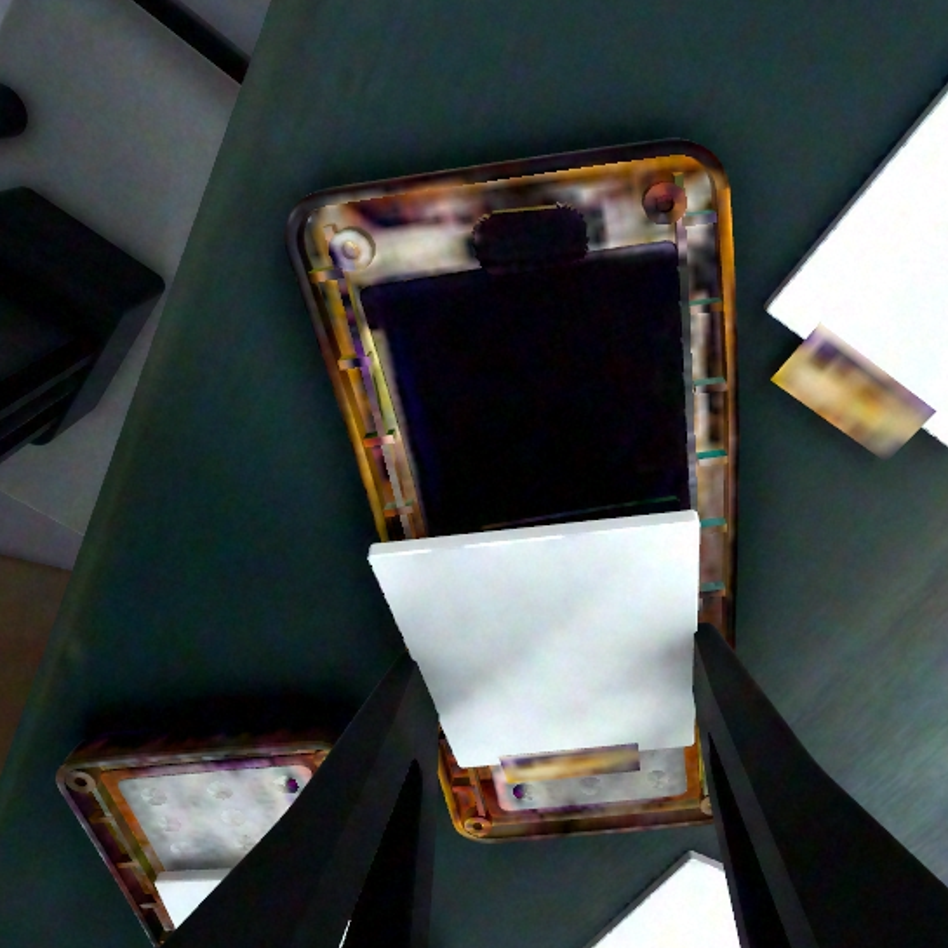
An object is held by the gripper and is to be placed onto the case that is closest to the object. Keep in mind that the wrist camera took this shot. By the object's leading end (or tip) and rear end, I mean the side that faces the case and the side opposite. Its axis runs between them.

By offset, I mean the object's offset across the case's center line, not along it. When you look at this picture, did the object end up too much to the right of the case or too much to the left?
left

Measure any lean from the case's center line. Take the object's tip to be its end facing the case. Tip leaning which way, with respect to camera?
Toward the camera.

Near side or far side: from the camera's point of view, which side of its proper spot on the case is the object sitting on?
Far side
